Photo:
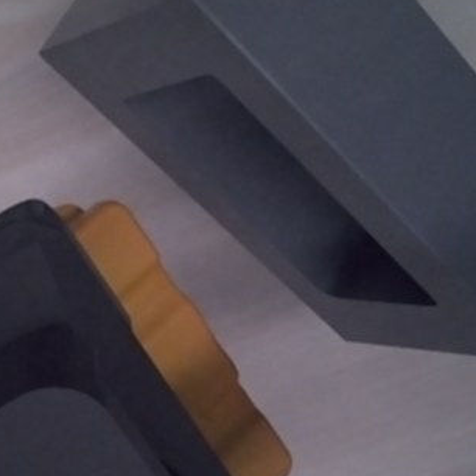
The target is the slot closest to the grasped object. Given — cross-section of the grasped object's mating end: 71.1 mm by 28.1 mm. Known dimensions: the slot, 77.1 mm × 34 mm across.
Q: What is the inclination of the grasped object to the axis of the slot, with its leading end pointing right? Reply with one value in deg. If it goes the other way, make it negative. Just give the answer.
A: 15
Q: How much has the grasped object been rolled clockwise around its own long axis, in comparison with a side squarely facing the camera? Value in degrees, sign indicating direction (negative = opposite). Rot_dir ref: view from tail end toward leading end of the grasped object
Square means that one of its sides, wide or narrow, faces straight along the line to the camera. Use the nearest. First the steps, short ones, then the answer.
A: Across its leading end, its midline runs from (92, 197) to (261, 449)
Square to the camera, that would run from (70, 211) to (297, 452)
So it's rolled about 25° clockwise
Answer: 25
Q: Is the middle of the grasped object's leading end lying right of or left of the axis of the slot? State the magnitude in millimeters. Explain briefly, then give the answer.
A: Leading end at (181, 329), slot at (279, 202)
Gap along the axis ≈ 36.3 mm
Pushed straight in, it lands at (263, 192)
Its miss has a component of 19.3 px left
Scale that way ≈ 4.63 px/mm
Offset = 19.3 / 4.63 = 4.2 mm
Answer: Left, 4.2 mm
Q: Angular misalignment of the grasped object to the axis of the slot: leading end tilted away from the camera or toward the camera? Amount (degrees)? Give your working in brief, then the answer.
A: If it were straight, the grasped object would be seen about 74° from end-on
It's seen about 69° from end-on
Its tail end leans 74 - 69 = 5° toward the camera, so its leading end points away from the camera
Answer: Away, 5°
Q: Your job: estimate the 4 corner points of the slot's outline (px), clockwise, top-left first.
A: (117, 98), (212, 73), (442, 307), (330, 300)
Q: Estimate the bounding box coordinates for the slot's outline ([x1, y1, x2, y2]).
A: [117, 73, 442, 307]
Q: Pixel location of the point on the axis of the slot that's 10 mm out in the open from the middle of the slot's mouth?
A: (257, 239)
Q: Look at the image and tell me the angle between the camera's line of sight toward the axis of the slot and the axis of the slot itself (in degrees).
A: 65°
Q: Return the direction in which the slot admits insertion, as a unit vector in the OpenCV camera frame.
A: [0.53, -0.81, 0.25]
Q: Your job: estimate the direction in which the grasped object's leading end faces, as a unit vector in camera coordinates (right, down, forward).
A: [0.73, -0.62, 0.29]
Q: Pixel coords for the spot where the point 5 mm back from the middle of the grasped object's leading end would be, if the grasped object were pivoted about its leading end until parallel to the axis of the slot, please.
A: (169, 349)
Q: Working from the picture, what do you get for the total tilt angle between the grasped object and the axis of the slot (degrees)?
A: 16°
